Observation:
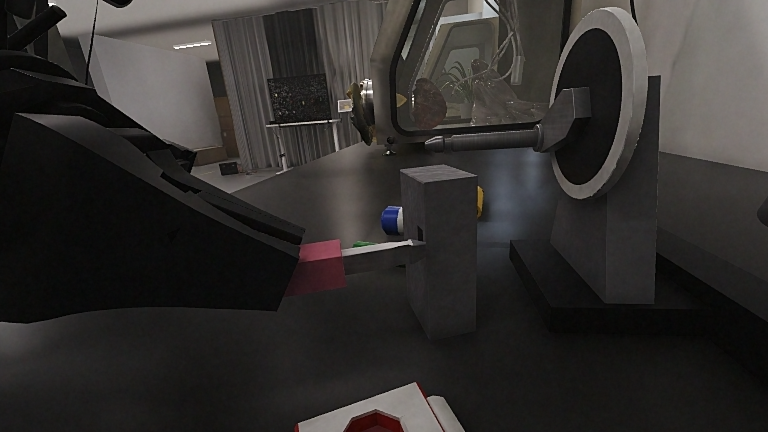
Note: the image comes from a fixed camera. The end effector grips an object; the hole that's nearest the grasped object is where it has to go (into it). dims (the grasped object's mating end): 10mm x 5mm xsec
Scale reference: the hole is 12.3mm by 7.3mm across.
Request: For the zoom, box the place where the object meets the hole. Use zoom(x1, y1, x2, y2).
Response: zoom(330, 190, 450, 310)
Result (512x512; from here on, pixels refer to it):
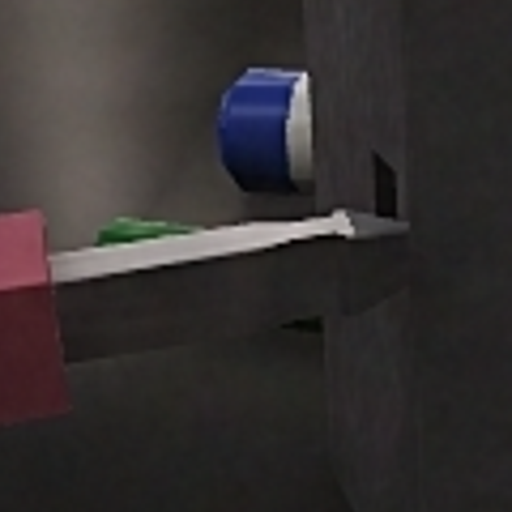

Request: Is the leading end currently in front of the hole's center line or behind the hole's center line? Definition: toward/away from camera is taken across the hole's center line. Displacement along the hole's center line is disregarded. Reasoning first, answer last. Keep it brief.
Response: Leading end at [409, 253], hole at [386, 214]
Gap along the axis ≈ 0.5 mm
Pushed straight in, it lands at [414, 252]
Its miss has a component of 21.2 px toward the viewer
Scale that way ≈ 2.89 px/mm
Offset = 21.2 / 2.89 = 7.3 mm
Answer: In front

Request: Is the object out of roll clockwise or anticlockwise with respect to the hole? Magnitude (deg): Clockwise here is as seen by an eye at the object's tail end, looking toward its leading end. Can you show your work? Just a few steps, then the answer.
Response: Across its leading end, its midline runs from [408, 284] to [409, 222]
Matched to the hole, that would run from [411, 288] to [407, 218]
So it's rolled about 13° clockwise
Answer: 13° clockwise

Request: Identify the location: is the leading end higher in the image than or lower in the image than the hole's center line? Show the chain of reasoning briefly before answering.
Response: Leading end at [409, 253], hole at [386, 214]
Gap along the axis ≈ 0.5 mm
Pushed straight in, it lands at [414, 252]
Its miss has a component of 42.1 px toward the bottom of the picture
Scale that way ≈ 9.8 px/mm
Offset = 42.1 / 9.8 = 4.3 mm
Answer: Lower

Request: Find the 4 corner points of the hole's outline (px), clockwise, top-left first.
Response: [372, 149], [395, 171], [400, 282], [377, 255]

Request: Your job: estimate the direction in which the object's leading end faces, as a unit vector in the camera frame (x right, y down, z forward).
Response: [0.98, -0.14, 0.13]

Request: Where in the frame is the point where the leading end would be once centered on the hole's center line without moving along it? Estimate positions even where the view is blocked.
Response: [381, 215]

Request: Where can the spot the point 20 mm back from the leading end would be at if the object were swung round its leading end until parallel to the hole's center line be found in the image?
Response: [213, 286]
